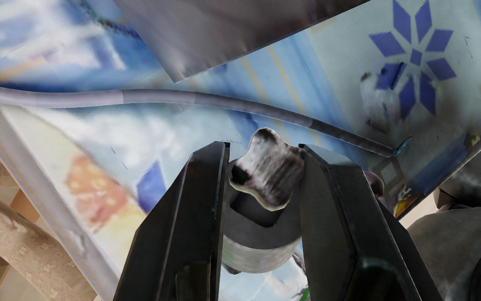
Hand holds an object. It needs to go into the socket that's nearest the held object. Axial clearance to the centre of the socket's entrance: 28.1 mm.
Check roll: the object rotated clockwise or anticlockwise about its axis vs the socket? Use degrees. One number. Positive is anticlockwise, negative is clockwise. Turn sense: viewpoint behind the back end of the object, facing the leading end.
-1

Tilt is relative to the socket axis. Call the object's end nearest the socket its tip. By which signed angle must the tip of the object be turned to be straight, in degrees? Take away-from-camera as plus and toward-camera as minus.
-25°

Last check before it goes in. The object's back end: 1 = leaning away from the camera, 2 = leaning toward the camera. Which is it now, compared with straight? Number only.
2

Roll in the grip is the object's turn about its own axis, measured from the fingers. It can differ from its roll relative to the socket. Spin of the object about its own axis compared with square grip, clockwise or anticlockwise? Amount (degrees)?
31° clockwise

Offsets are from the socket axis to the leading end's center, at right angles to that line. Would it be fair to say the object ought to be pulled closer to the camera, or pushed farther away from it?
pushed
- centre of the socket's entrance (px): (260, 198)
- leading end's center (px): (266, 173)
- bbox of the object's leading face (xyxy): [223, 131, 309, 216]
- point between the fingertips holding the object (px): (267, 150)
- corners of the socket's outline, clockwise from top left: (251, 168), (294, 192), (270, 232), (224, 204)
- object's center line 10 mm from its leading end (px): (270, 167)
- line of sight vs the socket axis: 30°
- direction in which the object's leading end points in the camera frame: [-0.03, 0.20, 0.98]
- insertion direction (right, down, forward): [-0.09, 0.59, 0.80]
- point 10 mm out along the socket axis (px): (263, 184)
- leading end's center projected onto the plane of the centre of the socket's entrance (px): (255, 215)
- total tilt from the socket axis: 25°
